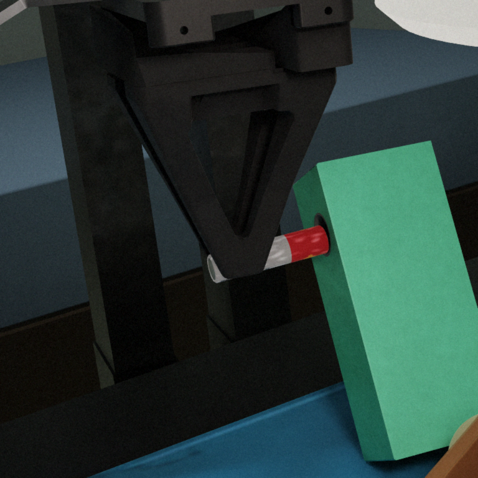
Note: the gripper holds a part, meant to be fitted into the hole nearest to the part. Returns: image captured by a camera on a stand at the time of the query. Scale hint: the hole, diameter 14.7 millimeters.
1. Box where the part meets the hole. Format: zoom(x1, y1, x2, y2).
zoom(230, 190, 340, 300)
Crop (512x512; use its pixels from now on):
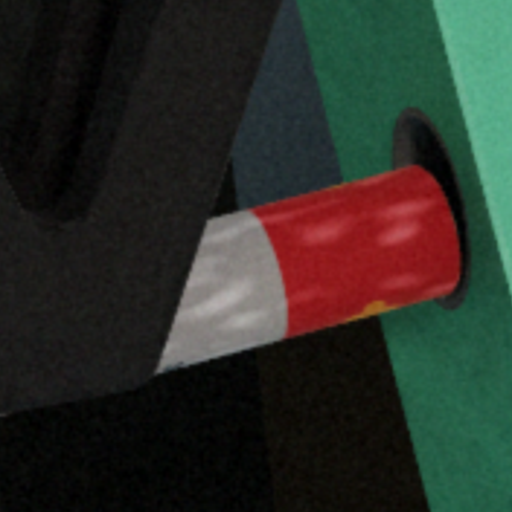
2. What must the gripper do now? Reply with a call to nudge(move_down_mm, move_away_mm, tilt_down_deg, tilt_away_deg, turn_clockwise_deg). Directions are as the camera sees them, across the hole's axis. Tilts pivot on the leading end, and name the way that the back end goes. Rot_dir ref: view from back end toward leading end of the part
nudge(-1.5, 5.2, -3, -2, 0)
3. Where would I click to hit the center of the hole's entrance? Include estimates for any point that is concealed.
[430, 208]
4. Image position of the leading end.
[449, 224]
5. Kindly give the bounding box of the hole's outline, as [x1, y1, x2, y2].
[395, 117, 467, 300]
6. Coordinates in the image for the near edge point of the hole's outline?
[460, 202]
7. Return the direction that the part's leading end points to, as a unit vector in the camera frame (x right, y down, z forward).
[0.94, -0.25, 0.23]
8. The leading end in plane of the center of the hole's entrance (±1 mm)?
yes
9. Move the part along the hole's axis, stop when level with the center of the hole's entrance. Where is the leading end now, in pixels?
[456, 223]
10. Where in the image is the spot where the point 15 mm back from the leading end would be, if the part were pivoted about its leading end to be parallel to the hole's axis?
[268, 264]
